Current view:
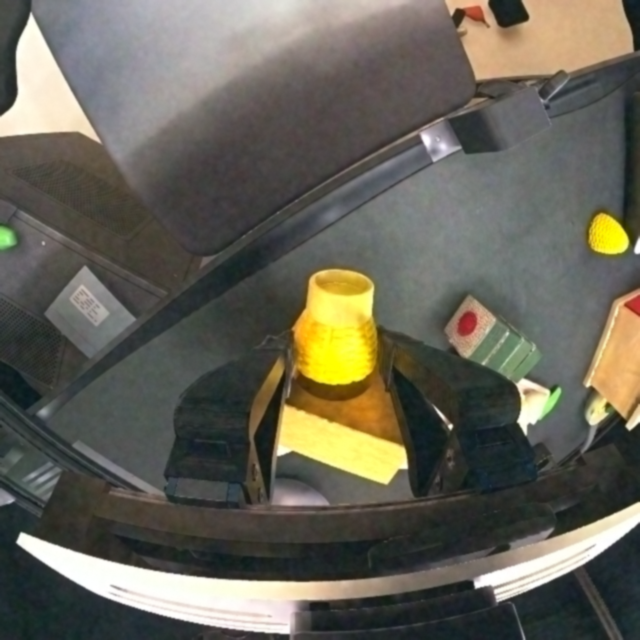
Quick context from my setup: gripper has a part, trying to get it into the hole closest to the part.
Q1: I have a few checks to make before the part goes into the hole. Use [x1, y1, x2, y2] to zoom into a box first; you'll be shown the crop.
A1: [190, 230, 410, 450]
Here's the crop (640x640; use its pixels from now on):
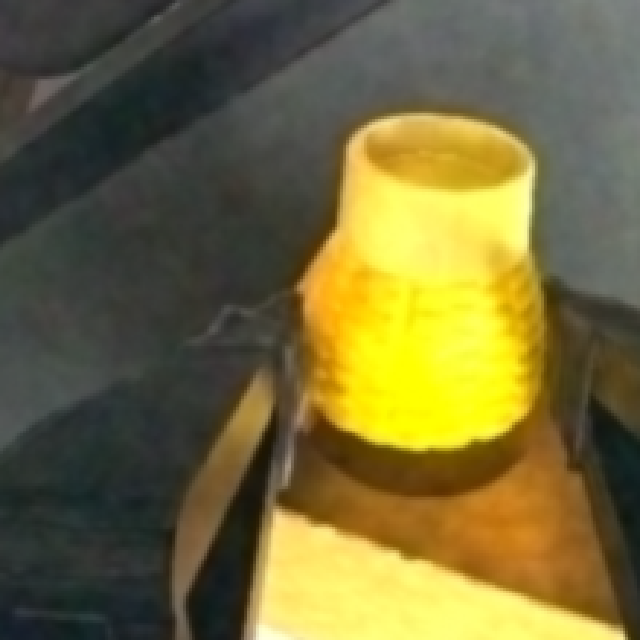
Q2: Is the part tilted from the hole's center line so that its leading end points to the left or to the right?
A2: right
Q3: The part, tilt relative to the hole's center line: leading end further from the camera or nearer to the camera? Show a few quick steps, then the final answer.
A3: If it were straight, the part would be seen about 41° from end-on
It's seen about 52° from end-on
Its rear end leans 52 - 41 = 11° further from the camera, so its leading end points nearer to the camera
Final answer: nearer
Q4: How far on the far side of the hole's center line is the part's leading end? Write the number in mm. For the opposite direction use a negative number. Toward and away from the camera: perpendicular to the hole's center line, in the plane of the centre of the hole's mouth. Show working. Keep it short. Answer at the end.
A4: Leading end at [417, 374], hole at [418, 395]
Gap along the axis ≈ 5.1 mm
Pushed straight in, it lands at [414, 395]
Its miss has a component of 0.5 px nearer to the camera
Scale that way ≈ 4.72 px/mm
Offset = 0.5 / 4.72 = 0.1 mm
Final answer: -0.1
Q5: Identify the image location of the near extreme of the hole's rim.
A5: [402, 497]
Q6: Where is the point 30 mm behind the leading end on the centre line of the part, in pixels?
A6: [435, 207]
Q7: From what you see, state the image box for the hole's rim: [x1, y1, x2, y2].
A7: [294, 308, 539, 497]
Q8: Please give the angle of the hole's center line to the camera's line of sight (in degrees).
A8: 40°
